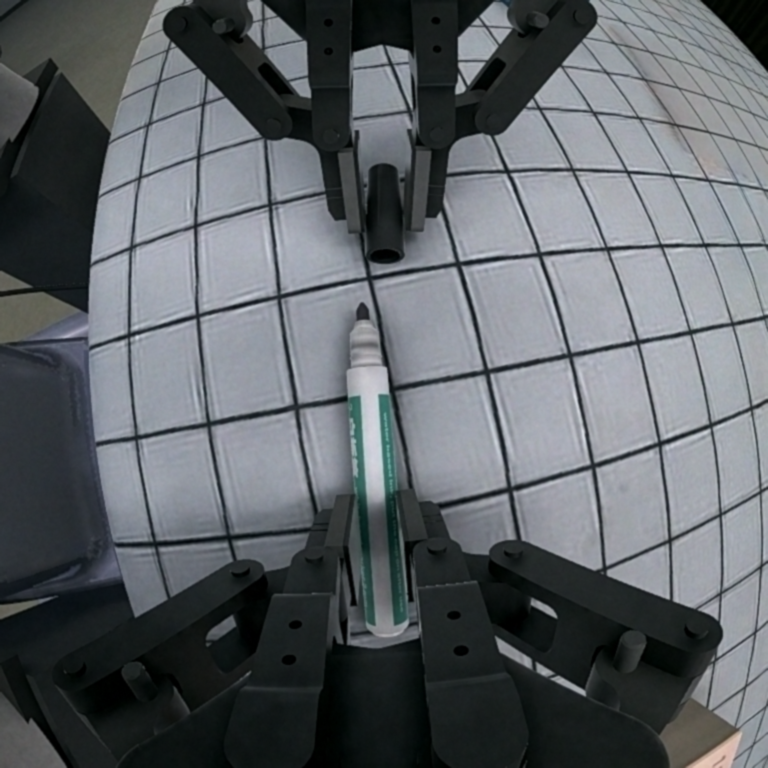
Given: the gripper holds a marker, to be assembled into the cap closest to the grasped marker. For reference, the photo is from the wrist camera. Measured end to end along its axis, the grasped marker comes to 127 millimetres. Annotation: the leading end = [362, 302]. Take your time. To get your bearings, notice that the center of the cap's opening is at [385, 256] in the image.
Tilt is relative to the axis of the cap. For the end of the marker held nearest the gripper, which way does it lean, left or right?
right
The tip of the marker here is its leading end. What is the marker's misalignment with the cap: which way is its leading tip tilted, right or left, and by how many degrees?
Left, 3.4 degrees
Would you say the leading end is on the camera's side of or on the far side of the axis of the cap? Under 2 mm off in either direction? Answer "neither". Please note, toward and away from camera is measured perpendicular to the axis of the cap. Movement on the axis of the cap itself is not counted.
neither
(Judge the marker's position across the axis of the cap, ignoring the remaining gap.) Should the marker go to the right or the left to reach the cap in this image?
The right
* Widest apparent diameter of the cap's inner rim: 31 px
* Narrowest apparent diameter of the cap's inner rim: 14 px
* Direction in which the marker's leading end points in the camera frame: [-0.08, -0.99, 0.13]
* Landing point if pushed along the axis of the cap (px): [361, 255]
